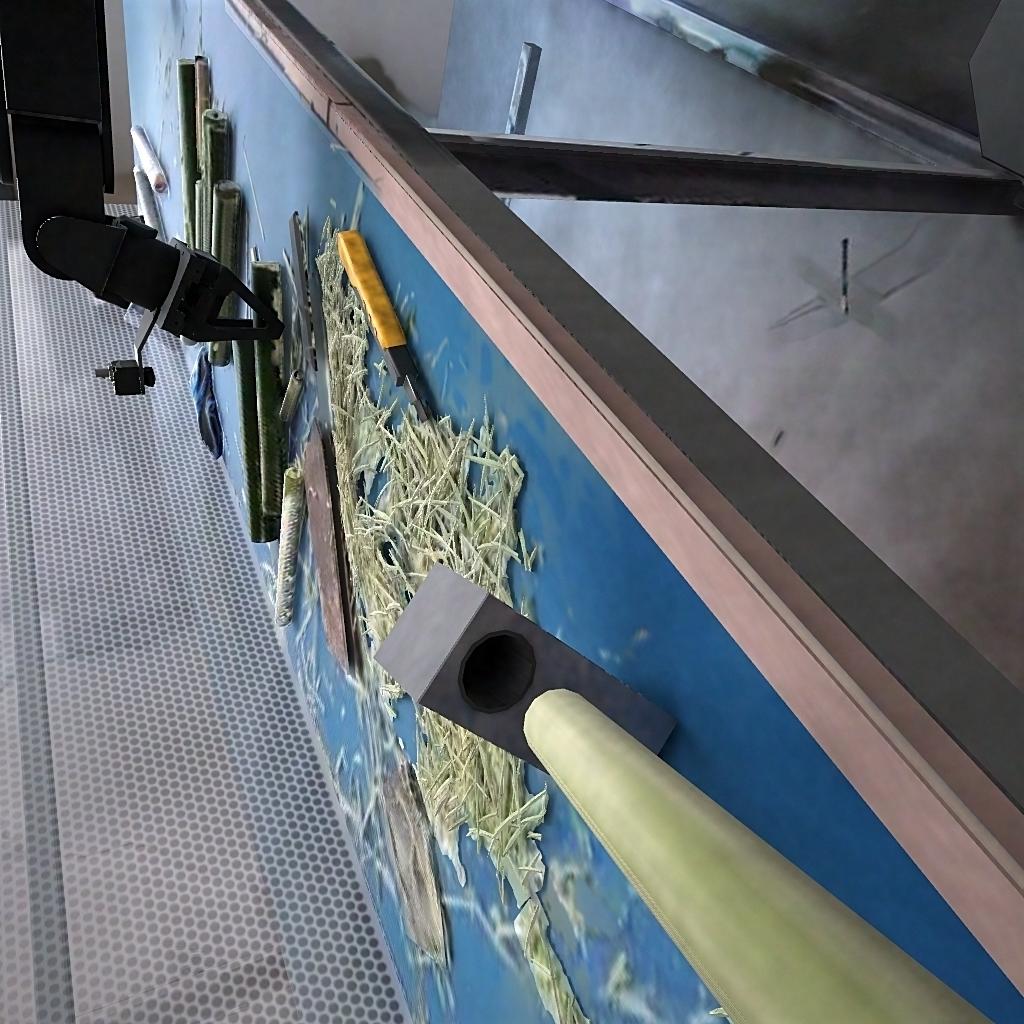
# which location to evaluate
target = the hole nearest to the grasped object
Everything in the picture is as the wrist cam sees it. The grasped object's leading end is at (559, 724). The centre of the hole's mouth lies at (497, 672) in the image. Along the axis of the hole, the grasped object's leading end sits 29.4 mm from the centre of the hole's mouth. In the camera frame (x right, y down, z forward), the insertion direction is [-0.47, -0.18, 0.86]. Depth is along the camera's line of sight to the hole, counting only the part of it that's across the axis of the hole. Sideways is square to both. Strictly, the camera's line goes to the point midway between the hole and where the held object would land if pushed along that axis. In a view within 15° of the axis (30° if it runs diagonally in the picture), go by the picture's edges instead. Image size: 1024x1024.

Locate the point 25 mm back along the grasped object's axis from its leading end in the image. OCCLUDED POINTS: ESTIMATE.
(580, 746)

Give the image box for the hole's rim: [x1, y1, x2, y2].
[463, 635, 531, 708]

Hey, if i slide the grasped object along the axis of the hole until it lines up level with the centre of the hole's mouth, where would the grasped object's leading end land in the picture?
(512, 688)

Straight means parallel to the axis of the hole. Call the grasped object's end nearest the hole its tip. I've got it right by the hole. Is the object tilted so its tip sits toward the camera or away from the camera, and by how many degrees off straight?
Tip away from the camera, 22°

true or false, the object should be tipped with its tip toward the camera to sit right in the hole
true

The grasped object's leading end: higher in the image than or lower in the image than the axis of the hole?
lower

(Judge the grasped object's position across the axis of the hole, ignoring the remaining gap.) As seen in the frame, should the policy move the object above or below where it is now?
Above

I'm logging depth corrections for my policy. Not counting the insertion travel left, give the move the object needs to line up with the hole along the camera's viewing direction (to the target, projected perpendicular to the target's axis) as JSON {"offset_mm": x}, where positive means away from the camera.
{"offset_mm": -9}
